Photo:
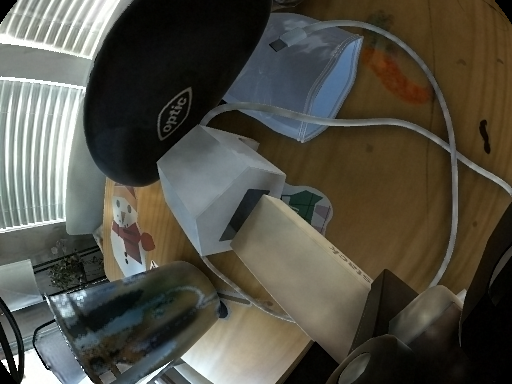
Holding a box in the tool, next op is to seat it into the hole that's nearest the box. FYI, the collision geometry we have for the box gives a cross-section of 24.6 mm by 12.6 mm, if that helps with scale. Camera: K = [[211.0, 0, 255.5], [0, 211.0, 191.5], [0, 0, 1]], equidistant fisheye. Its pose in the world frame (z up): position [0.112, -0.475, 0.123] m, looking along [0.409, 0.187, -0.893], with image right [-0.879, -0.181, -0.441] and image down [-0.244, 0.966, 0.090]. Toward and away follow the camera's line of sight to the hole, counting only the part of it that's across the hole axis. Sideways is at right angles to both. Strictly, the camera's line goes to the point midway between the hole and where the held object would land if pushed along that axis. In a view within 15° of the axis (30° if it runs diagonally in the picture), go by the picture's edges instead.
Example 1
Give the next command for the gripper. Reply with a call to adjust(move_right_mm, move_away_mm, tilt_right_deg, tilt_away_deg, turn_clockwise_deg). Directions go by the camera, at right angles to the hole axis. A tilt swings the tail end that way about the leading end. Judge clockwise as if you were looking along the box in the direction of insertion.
adjust(-1.5, -0.3, 1, 5, -7)
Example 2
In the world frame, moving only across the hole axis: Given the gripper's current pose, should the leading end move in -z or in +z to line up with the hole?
+z
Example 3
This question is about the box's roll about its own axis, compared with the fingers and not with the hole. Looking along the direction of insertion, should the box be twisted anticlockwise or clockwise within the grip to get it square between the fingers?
anticlockwise
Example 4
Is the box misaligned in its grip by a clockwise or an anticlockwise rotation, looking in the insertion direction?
Clockwise
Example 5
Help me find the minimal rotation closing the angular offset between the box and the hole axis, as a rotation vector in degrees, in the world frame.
[-2, -4, -2]
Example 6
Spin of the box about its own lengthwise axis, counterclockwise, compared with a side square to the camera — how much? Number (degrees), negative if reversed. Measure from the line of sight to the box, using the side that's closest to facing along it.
22.0
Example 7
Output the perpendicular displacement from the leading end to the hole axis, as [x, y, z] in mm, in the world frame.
[0.6, 1.0, 1.0]
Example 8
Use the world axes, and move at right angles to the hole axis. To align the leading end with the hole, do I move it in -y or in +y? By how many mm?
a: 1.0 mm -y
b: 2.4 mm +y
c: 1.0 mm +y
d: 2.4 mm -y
c
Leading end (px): [254, 221]
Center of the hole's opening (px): [244, 216]
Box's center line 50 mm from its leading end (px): [351, 317]
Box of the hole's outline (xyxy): [218, 188, 270, 241]
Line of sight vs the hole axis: 61.3°
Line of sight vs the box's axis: 59.5°
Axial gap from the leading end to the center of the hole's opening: 4.9 mm
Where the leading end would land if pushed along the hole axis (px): [247, 214]
